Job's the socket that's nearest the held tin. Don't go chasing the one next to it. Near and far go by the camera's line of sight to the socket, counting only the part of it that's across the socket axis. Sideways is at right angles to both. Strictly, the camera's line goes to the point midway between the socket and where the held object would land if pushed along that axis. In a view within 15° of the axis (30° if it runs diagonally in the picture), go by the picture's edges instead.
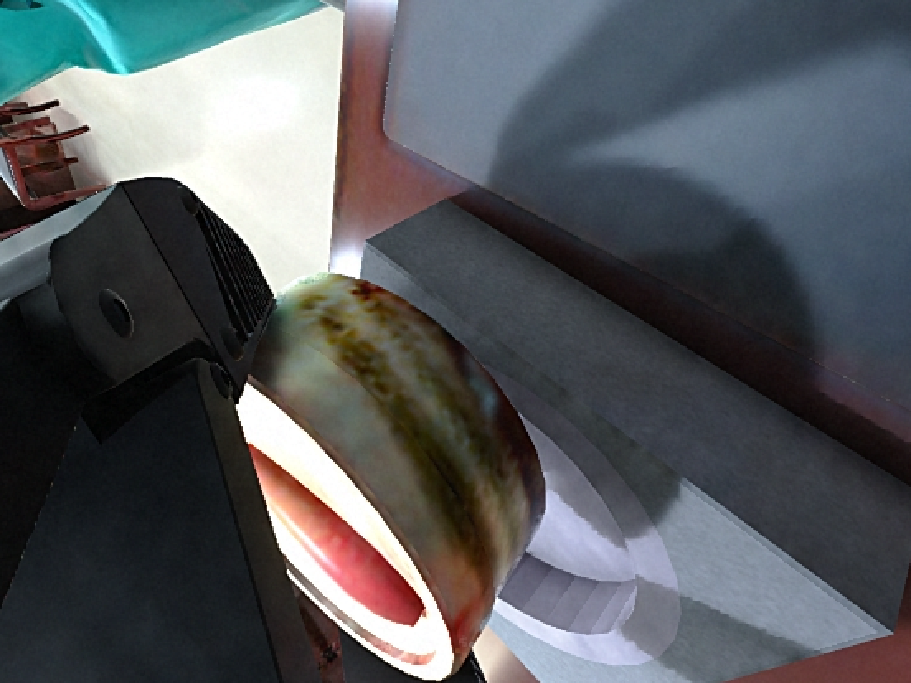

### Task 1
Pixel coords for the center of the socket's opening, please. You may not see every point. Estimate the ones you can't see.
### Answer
(480, 501)
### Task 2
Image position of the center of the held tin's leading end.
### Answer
(388, 414)
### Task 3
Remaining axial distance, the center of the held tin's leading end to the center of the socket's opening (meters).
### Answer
0.0163 m
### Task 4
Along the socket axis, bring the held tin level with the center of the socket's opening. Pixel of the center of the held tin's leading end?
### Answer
(432, 378)
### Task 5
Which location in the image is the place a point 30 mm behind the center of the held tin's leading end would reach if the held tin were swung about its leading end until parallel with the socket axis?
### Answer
(287, 494)
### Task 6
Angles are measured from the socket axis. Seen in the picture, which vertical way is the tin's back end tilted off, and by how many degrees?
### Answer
Down, 6°
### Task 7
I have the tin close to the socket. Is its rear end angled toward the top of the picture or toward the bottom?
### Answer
Bottom
